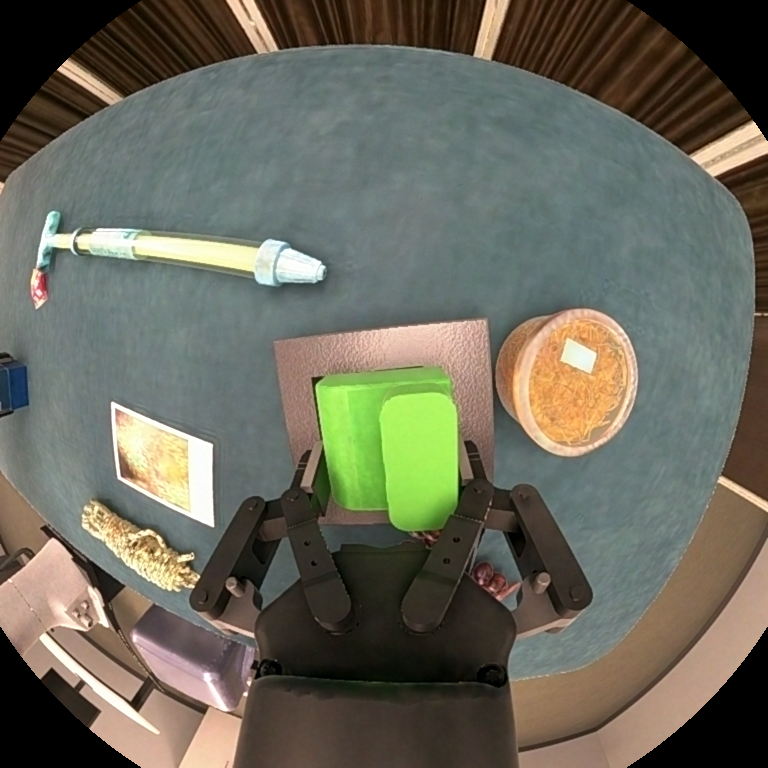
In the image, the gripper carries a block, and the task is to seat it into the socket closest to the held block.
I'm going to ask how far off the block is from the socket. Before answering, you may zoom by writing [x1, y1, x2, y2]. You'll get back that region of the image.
[260, 300, 490, 530]
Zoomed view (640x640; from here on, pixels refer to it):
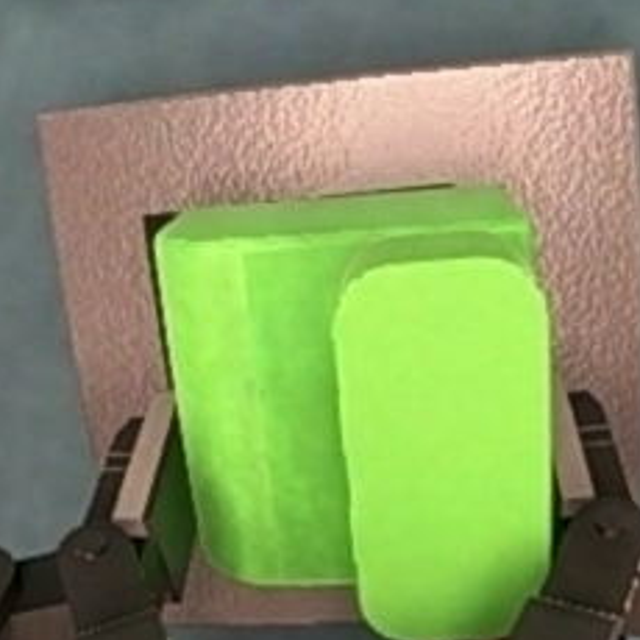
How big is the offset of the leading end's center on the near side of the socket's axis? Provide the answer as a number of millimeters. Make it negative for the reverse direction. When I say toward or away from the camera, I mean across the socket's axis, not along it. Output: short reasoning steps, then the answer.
Leading end at x=357, y=349, socket at x=313, y=352
Gap along the axis ≈ 5.1 mm
Pushed straight in, it lands at x=358, y=342
Its miss has a component of 20.7 px to the near side
Scale that way ≈ 4.6 px/mm
Offset = 20.7 / 4.6 = 4.5 mm
Final answer: 4.5
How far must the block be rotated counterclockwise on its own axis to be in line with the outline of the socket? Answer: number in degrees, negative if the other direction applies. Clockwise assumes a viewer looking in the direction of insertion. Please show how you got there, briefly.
Across its leading end, its midline runs from x=204, y=358 to x=513, y=338
Matched to the socket, that would run from x=205, y=361 to x=513, y=335
So it's rolled about 1° clockwise
Final answer: 1
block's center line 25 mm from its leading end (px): x=349, y=395
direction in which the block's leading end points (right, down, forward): [0.06, -0.19, 0.98]
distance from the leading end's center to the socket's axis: 9.7 mm
